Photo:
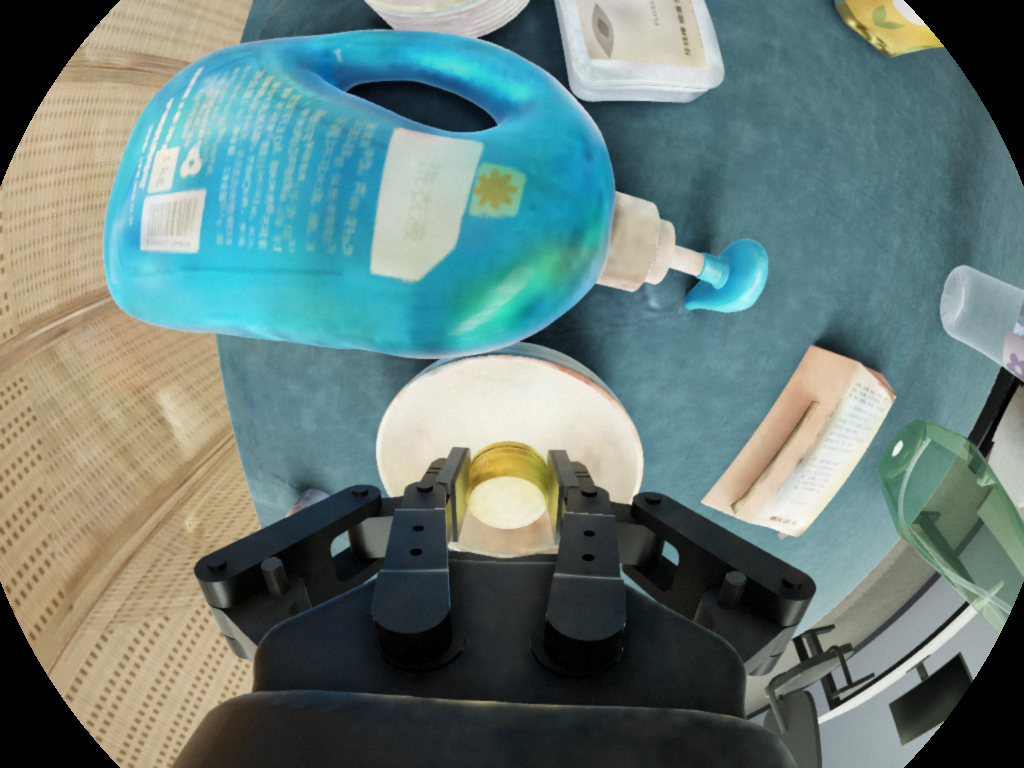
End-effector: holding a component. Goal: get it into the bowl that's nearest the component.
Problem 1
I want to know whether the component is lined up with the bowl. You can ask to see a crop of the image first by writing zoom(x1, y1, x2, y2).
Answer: zoom(250, 190, 810, 750)
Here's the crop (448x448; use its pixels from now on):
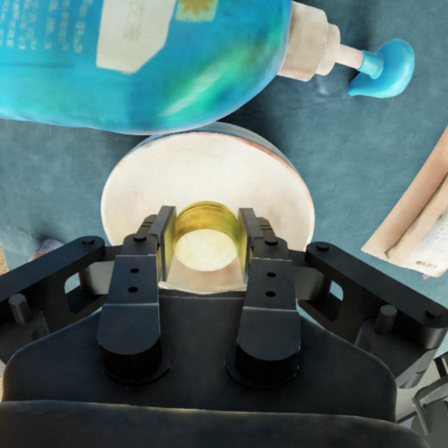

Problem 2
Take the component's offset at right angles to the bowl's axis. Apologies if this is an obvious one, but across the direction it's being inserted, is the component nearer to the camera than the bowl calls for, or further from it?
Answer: nearer

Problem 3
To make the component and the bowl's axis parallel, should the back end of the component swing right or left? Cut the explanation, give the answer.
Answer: left

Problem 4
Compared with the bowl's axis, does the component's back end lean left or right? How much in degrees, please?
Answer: right, 4 deg

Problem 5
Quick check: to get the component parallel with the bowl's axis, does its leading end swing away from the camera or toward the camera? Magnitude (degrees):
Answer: 0 deg
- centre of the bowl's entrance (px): [204, 234]
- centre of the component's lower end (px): [206, 225]
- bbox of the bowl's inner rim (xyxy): [105, 136, 310, 296]
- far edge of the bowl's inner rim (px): [196, 295]
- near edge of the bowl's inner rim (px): [217, 137]
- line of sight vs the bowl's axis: 42 deg
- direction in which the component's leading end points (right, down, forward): [0.01, -0.46, 0.89]
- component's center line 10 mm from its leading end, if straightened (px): [205, 238]
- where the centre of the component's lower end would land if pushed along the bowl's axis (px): [207, 223]
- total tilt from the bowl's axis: 4 deg
